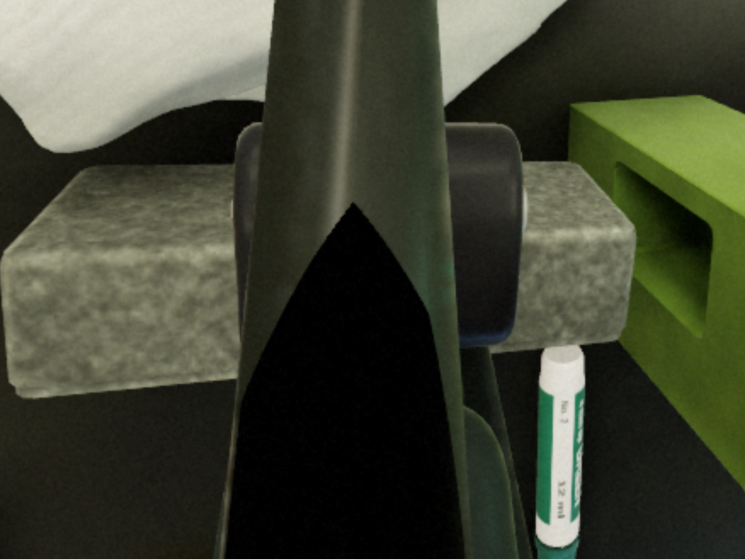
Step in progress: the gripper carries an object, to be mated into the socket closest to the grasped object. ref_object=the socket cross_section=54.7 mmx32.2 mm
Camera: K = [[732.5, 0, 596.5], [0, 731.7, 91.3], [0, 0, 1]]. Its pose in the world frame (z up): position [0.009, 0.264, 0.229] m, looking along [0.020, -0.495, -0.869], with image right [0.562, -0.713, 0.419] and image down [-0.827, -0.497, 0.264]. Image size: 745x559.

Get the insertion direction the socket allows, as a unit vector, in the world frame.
[0.56, -0.83, 0.00]
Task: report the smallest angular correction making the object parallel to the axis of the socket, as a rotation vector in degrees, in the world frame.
[5, 3, 3]
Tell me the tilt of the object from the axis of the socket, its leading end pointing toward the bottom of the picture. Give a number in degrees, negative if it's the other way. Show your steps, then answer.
Leading end at (601, 241)
50 mm back along its center line: (417, 250)
If it were straight, that would be at (420, 269)
The difference has a component of 19.7 px toward the top of the picture
At about 4.04 px/mm, that's 19.7 / 4.04 = 4.9 mm
Its tail end leans asin(4.9 / 50) = 6° that way, so its leading end points toward the bottom of the picture
So: 6
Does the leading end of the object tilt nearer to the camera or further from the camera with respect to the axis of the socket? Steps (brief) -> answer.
If it were straight, the object would be seen about 66° from end-on
It's seen about 70° from end-on
Its tail end leans 70 - 66 = 4° further from the camera, so its leading end points nearer to the camera
So: nearer
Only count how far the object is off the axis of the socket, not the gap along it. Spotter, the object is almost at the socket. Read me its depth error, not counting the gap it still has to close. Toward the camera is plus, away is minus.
-2.1 mm
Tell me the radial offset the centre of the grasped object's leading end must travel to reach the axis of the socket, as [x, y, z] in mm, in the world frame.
[-0.8, -0.6, 3.0]
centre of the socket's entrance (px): (655, 242)
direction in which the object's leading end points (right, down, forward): [0.94, 0.02, 0.34]
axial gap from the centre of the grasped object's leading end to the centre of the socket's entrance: 15.5 mm
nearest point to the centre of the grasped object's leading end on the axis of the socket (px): (606, 249)
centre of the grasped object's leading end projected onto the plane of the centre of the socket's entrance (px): (650, 234)
